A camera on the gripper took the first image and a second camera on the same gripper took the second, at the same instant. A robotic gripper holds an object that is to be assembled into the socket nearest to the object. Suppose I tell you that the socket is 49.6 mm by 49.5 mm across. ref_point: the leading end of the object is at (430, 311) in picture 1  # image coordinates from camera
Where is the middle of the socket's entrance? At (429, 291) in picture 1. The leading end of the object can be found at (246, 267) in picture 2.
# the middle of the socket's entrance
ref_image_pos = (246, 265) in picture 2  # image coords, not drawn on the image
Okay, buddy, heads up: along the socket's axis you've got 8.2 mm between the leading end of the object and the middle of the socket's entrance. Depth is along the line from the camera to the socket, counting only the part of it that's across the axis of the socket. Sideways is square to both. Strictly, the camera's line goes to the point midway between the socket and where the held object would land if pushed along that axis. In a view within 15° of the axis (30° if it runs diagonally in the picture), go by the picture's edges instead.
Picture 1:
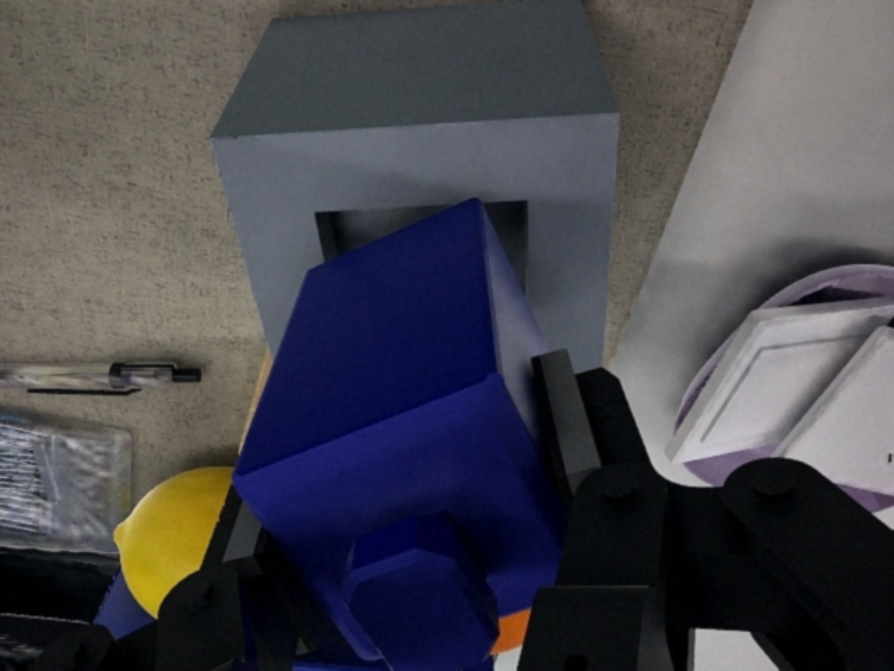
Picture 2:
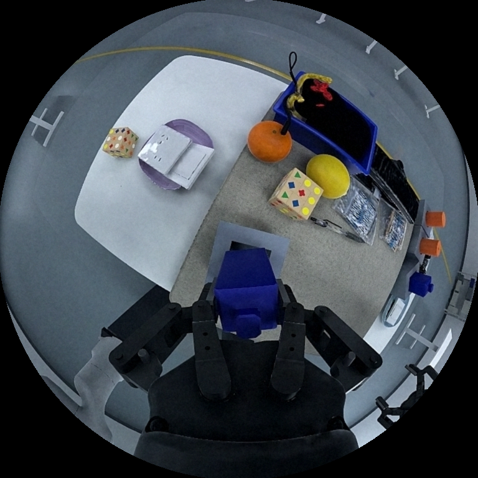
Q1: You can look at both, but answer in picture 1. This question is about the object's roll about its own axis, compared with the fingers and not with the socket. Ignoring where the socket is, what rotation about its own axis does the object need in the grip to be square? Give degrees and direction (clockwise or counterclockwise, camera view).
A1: 7.1° clockwise

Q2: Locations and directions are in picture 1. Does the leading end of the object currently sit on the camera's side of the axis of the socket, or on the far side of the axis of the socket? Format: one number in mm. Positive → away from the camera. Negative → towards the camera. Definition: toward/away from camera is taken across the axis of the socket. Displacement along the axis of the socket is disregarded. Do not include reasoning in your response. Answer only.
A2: -0.2

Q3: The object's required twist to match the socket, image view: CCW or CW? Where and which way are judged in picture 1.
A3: CW

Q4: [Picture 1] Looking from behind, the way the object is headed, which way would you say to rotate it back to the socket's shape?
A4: Clockwise.

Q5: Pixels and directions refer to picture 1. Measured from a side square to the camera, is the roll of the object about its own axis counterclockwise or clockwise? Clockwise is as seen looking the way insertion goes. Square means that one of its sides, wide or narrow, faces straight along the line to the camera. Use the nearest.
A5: Counterclockwise

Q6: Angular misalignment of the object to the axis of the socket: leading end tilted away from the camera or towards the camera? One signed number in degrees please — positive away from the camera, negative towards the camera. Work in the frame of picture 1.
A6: +11.5

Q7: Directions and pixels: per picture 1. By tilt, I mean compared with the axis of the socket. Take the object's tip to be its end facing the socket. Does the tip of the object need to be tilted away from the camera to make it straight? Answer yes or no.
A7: no

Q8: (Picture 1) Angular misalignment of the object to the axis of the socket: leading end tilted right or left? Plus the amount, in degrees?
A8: 0.5° left
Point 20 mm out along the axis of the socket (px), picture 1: (426, 344)
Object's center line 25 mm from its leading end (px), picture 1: (429, 364)
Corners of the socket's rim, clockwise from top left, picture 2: (231, 240), (271, 250), (260, 288), (221, 279)
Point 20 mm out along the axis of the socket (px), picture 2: (248, 270)
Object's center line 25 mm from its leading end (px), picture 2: (247, 277)
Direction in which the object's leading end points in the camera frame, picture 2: [0.03, -0.27, 0.96]
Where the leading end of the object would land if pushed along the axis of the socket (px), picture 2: (246, 265)
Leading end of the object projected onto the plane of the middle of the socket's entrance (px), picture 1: (431, 291)

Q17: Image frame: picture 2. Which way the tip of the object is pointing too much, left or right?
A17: It points too much to the right.

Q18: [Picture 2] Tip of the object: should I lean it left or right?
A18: Left.

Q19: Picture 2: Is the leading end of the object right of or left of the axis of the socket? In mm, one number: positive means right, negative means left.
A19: -0.6
